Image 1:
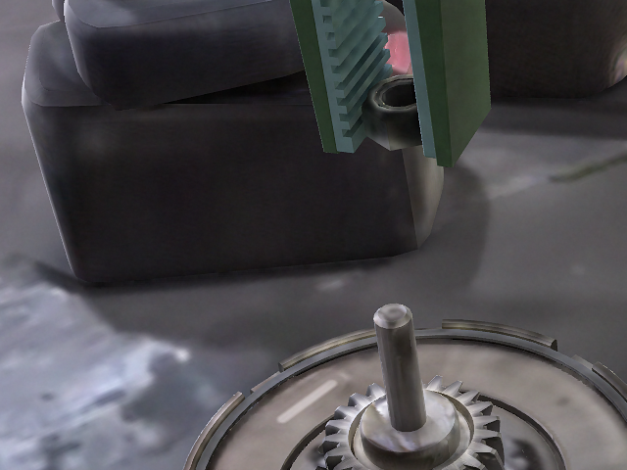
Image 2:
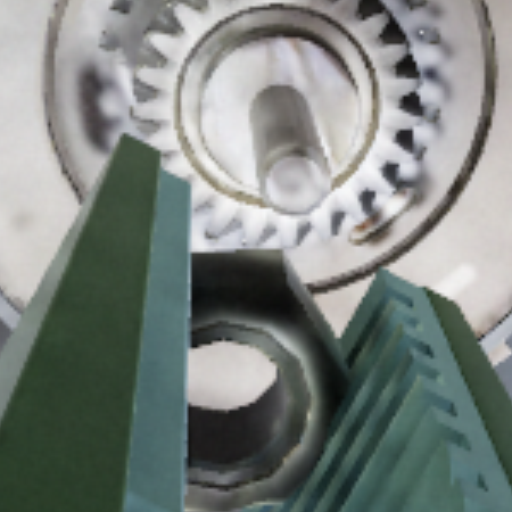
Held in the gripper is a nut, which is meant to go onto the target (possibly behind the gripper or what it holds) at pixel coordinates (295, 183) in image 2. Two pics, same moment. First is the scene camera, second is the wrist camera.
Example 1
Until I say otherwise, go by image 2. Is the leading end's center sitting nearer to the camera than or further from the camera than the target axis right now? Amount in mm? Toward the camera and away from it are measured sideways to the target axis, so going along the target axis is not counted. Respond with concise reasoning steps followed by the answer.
Image 2: leading end at (221, 354), target at (295, 183)
Image 1: leading end at (407, 126), target at (392, 312)
Let g be the gap along the axis, d the offset away from image 2's camera, and s the offset to the right in image 2
s ≈ -9.0 mm
In image 2 it looks 11.5 mm out along the axis: 0.3 g + 0.95 d + 0.09 s = 11.5
In image 1 it looks 39.8 mm out along the axis: 0.78 g + 0.62 d - 0.08 s = 39.8
Solving: g = 53.1 mm, d = -3.8 mm
Answer: 3.8 mm nearer

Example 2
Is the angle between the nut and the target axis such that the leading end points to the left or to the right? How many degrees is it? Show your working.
Leading end at (221, 354)
10 mm back along its center line: (224, 417)
If it were straight, that would be at (222, 416)
The difference has a component of 1.5 px to the right
At about 14.29 px/mm, that's 1.5 / 14.29 = 0.1 mm
Its back end leans asin(0.1 / 10) = 1° that way, so its leading end points to the left
Answer: 1° left
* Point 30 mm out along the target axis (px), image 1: (376, 211)
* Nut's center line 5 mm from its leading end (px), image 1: (404, 106)
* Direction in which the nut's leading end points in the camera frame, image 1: [0.15, 0.80, 0.58]
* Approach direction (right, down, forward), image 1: [0.14, 0.79, 0.59]
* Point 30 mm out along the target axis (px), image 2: (316, 275)
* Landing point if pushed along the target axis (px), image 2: (217, 163)
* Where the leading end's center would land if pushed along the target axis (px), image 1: (432, 313)
